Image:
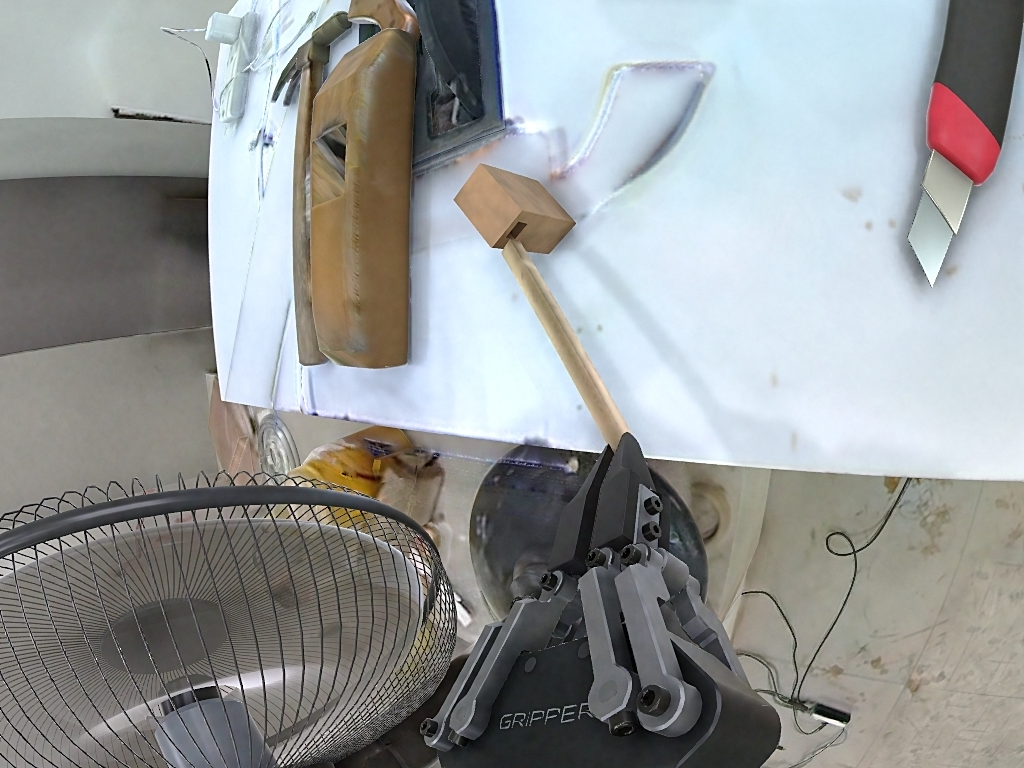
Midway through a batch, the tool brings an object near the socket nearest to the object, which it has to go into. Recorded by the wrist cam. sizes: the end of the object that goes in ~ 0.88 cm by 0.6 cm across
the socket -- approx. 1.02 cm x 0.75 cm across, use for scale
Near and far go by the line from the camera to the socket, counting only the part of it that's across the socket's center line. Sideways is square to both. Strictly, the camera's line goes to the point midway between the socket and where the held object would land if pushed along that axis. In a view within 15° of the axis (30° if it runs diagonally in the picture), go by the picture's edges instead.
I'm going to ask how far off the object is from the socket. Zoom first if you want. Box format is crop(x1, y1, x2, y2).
crop(460, 220, 560, 320)
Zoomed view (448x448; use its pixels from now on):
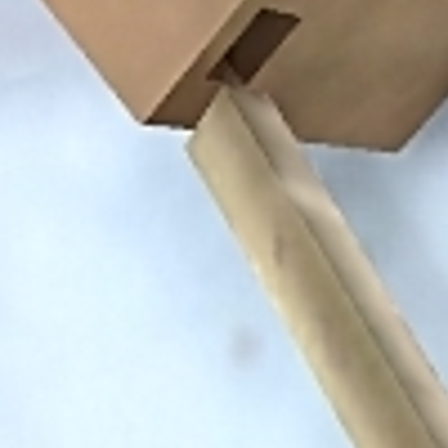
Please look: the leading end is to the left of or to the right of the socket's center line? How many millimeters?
left, 7.0 mm
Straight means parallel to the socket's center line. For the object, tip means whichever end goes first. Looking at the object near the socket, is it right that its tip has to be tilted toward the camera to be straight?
Yes
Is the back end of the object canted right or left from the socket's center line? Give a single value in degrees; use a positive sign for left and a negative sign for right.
+6
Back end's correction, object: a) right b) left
a
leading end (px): (224, 118)
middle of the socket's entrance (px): (253, 47)
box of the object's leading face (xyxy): [181, 86, 267, 150]
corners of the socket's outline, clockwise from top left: (262, 7), (304, 15), (246, 86), (202, 80)
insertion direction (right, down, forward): [-0.55, -0.80, 0.26]
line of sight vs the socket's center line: 61°
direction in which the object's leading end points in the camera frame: [-0.41, -0.83, 0.37]
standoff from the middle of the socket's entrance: 3.7 mm
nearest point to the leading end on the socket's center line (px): (273, 71)
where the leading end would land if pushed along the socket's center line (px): (204, 94)
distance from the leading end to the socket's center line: 7.1 mm
